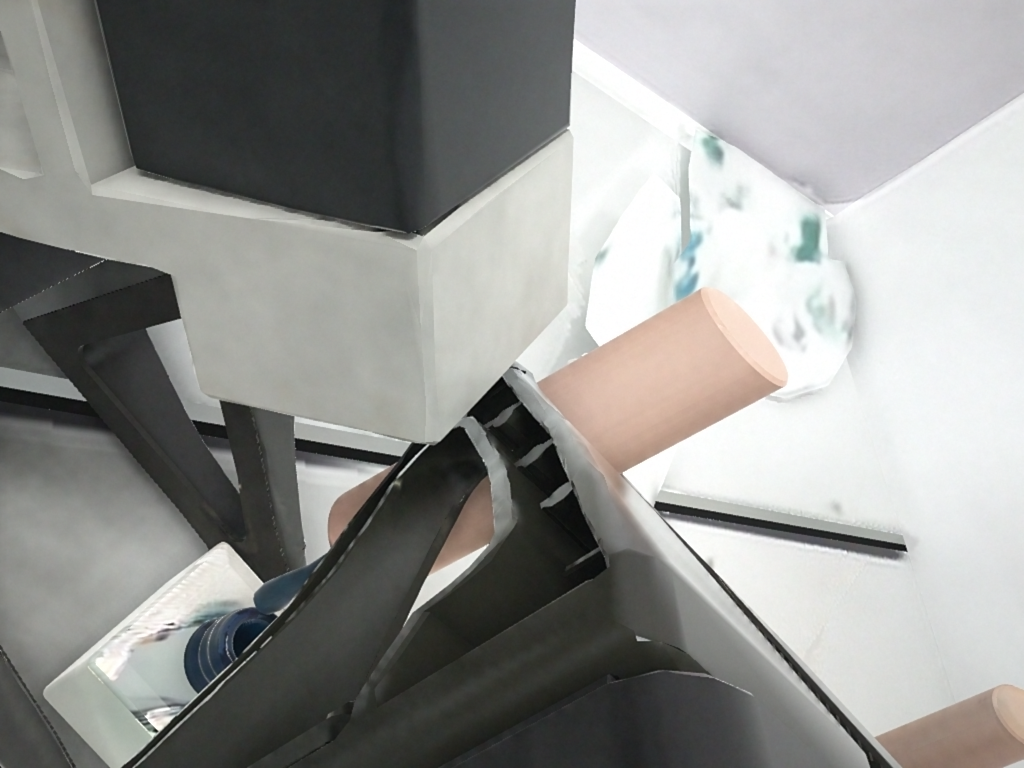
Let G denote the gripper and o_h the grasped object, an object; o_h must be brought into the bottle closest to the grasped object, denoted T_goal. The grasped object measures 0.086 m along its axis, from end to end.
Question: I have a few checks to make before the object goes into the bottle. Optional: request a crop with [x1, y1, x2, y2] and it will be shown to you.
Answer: [140, 510, 330, 700]
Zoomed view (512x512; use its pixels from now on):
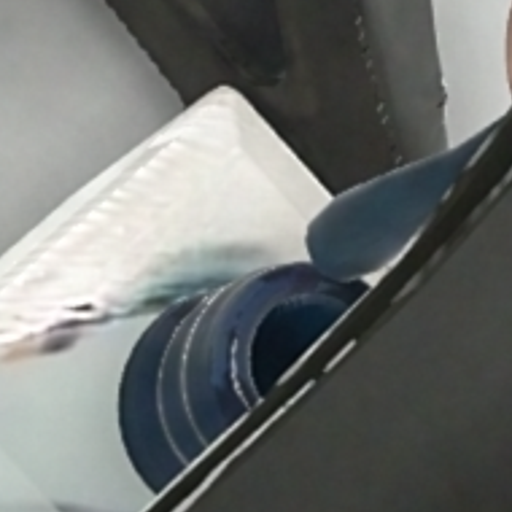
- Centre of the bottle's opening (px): (318, 357)
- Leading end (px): (326, 250)
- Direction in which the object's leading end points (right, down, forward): [-0.74, 0.45, 0.49]
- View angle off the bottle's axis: 27 degrees
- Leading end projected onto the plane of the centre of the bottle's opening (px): (302, 264)
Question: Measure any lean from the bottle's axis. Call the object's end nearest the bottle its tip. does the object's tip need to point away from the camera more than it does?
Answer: yes
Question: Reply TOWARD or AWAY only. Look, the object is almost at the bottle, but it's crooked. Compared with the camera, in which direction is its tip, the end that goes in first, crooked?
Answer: TOWARD
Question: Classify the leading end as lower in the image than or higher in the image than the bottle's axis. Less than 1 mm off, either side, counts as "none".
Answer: Higher
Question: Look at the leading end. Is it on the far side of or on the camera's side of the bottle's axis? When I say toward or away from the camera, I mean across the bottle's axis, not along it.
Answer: Far side
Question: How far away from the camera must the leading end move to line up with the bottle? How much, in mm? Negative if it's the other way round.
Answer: -2
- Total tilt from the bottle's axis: 13 degrees
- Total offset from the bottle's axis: 5 mm
